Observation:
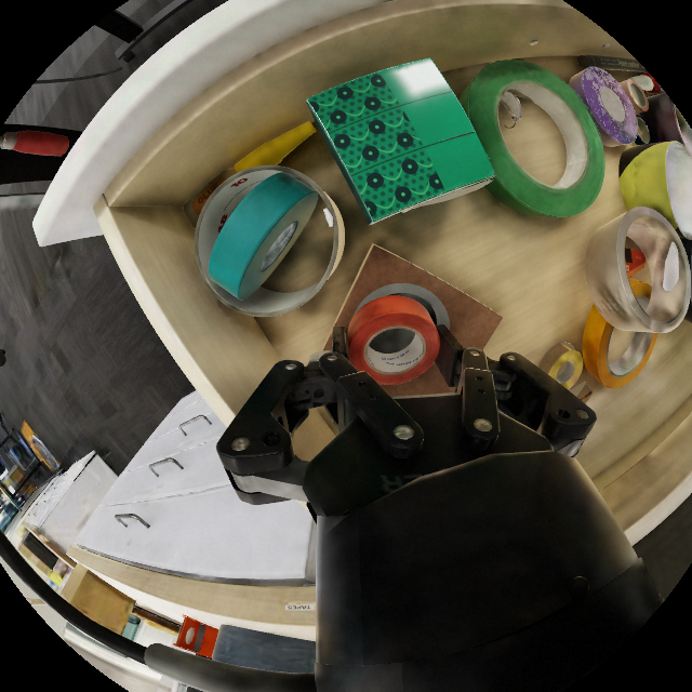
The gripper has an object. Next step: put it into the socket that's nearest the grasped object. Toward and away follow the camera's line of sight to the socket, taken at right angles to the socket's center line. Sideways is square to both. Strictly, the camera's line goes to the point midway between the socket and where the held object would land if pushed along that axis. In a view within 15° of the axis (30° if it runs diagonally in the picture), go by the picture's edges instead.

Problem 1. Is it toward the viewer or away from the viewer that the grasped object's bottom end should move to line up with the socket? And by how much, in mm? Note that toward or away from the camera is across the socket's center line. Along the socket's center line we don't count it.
away, 6.0 mm

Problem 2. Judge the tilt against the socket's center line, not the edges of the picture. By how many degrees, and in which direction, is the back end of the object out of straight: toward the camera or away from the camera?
14°, away from the camera

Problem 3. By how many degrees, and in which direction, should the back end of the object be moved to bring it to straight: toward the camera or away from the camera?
14°, toward the camera
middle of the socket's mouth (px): (400, 333)
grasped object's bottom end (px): (390, 333)
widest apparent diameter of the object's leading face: 85 px
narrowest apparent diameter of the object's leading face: 69 px
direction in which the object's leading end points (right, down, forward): [-0.02, -0.61, 0.79]
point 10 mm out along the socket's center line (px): (403, 339)
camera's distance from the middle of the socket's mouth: 18.5 cm
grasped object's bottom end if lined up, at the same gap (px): (402, 338)
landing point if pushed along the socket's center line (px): (389, 328)
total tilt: 14 deg
